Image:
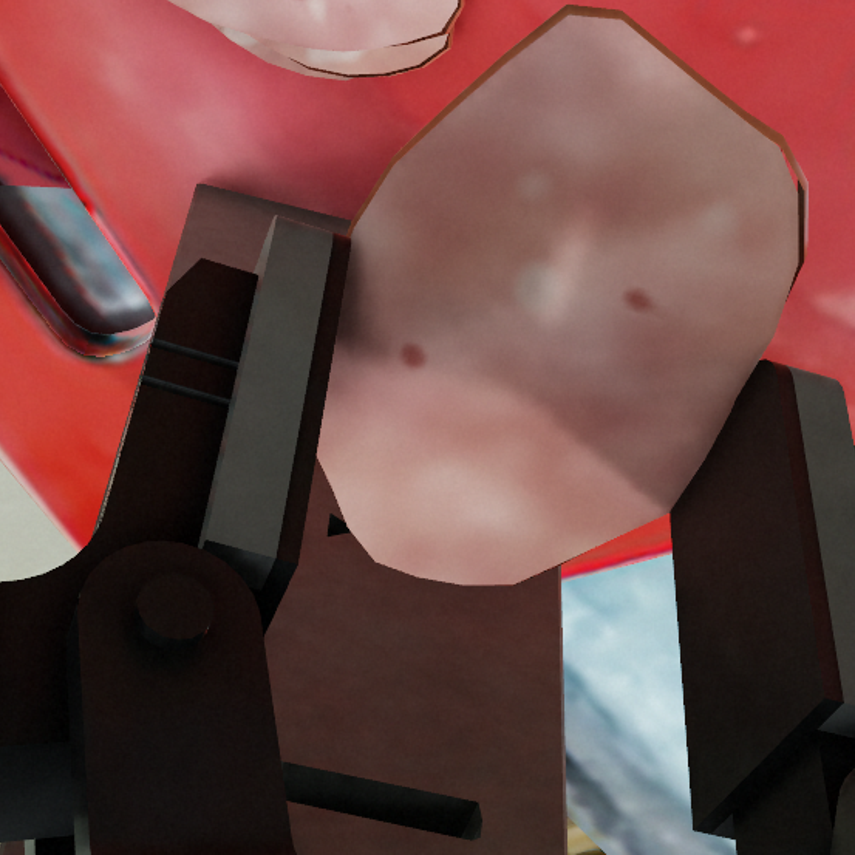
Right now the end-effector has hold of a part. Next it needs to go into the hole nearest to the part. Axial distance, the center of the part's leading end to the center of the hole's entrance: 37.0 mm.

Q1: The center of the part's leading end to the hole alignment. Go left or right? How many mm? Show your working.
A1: Leading end at [441, 576], hole at [304, 785]
Gap along the axis ≈ 37.0 mm
Pushed straight in, it lands at [358, 782]
Its miss has a component of 48.7 px right
Scale that way ≈ 8.58 px/mm
Offset = 48.7 / 8.58 = 5.7 mm
Answer: left, 5.7 mm
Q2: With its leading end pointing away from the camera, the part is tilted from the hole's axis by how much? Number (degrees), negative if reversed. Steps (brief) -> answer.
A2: Leading end at [441, 576]
50 mm back along its center line: [602, 176]
If it were straight, that would be at [600, 182]
The difference has a component of 6.1 px away from the camera
At about 6.09 px/mm, that's 6.1 / 6.09 = 1.0 mm
Its rear end leans asin(1.0 / 50) = 1° that way, so its leading end points toward the camera
Answer: -1
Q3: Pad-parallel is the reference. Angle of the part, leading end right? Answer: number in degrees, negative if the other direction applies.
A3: 4
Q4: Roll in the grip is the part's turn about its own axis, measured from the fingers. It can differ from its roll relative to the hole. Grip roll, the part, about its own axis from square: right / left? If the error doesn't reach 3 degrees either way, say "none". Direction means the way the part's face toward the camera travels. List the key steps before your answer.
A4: Across its leading end, its midline runs from [369, 563] to [511, 590]
Square in the fingers, that would run from [369, 561] to [511, 591]
So it's rolled about 2° right
Answer: none
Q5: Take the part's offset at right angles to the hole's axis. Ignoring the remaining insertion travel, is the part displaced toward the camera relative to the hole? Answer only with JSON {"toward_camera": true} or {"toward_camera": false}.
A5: {"toward_camera": false}
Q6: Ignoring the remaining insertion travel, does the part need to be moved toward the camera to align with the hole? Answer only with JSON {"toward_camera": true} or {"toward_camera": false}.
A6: {"toward_camera": true}
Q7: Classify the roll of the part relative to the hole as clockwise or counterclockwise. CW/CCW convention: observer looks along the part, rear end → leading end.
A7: counterclockwise
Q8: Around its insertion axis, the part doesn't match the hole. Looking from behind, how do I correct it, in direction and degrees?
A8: Clockwise by 3°
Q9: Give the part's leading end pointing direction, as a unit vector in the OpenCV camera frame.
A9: [-0.25, 0.75, 0.61]
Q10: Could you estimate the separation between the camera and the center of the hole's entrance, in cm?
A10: 19.0 cm
